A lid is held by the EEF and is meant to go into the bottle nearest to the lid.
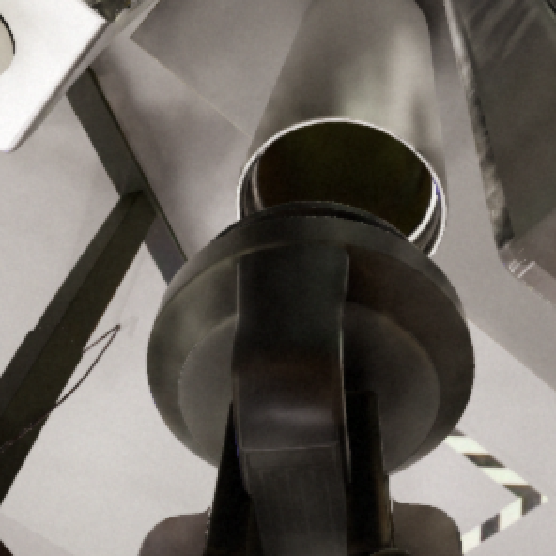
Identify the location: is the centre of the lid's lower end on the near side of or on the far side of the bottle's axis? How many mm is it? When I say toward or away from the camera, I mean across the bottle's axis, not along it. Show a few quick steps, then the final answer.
Leading end at (314, 300), bottle at (340, 214)
Gap along the axis ≈ 66.4 mm
Pushed straight in, it lands at (334, 182)
Its miss has a component of 30.7 px to the near side
Scale that way ≈ 2.54 px/mm
Offset = 30.7 / 2.54 = 12.1 mm
Final answer: Near side, 12.1 mm
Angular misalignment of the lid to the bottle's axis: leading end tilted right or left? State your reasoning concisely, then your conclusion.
Leading end at (314, 300)
50 mm back along its center line: (306, 450)
If it were straight, that would be at (289, 448)
The difference has a component of 17.4 px right
At about 4.89 px/mm, that's 17.4 / 4.89 = 3.6 mm
Its tail end leans asin(3.6 / 50) = 4° that way, so its leading end points left
Final answer: Left
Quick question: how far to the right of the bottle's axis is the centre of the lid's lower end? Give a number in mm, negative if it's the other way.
-3.7
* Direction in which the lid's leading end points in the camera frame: [0.00, -0.48, 0.88]
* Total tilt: 4°
